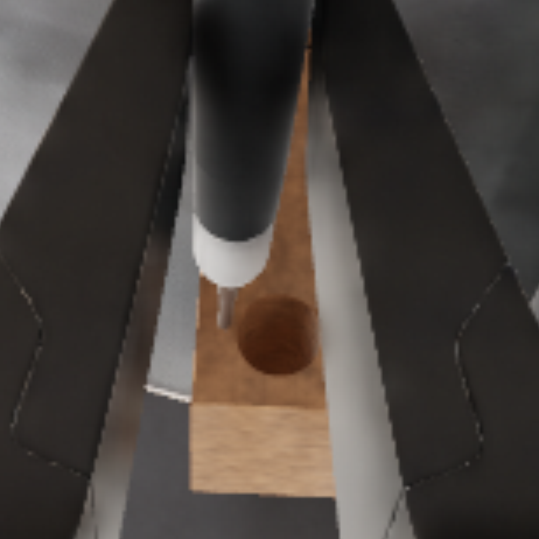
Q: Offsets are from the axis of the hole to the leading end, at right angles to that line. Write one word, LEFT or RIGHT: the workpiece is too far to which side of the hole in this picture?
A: LEFT
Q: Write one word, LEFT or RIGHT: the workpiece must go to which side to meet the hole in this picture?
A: RIGHT
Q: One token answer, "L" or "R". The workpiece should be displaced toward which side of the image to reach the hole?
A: R
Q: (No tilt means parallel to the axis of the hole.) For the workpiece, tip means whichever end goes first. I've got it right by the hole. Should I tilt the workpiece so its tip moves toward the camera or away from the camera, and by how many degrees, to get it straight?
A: Tip away from the camera, 5°
